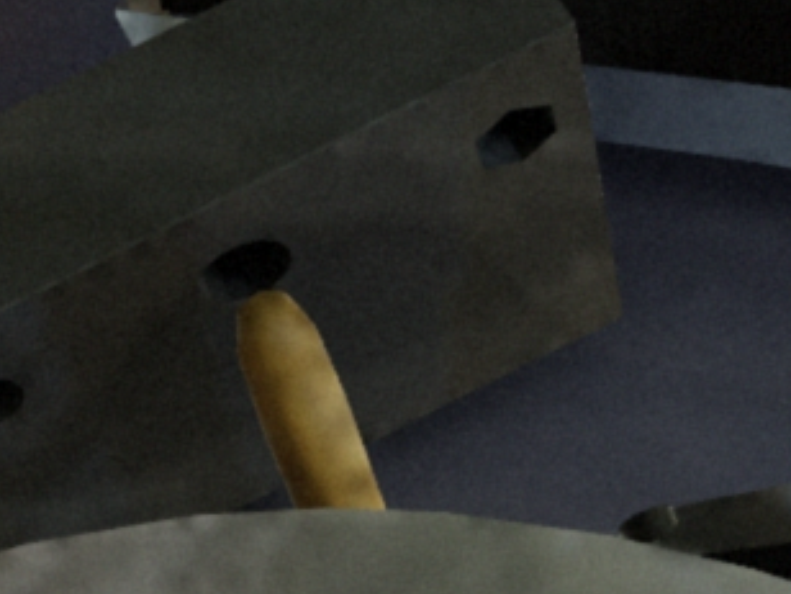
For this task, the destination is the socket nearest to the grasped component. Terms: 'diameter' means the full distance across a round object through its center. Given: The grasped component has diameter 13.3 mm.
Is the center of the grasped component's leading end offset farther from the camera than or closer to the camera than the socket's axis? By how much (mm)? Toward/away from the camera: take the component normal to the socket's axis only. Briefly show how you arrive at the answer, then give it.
Leading end at [259, 297], socket at [245, 271]
Gap along the axis ≈ 7.0 mm
Pushed straight in, it lands at [245, 262]
Its miss has a component of 8.6 px closer to the camera
Scale that way ≈ 3.2 px/mm
Offset = 8.6 / 3.2 = 2.7 mm
=> 2.7 mm closer
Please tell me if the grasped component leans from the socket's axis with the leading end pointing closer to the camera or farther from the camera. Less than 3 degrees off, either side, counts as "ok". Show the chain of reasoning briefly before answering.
If it were straight, the grasped component would be seen about 60° from end-on
It's seen about 60° from end-on
Its back end leans 60 - 60 = 0°
=> ok
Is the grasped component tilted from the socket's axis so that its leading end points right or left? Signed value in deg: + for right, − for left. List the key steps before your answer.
Leading end at [259, 297]
30 mm back along its center line: [325, 468]
If it were straight, that would be at [327, 468]
The difference has a component of 2.4 px left
At about 6.99 px/mm, that's 2.4 / 6.99 = 0.3 mm
Its back end leans asin(0.3 / 30) = 1° that way, so its leading end points right
=> +1
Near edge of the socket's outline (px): [235, 246]
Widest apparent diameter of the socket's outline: 100 px
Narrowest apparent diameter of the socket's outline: 51 px
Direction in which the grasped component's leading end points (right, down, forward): [-0.33, -0.68, 0.66]
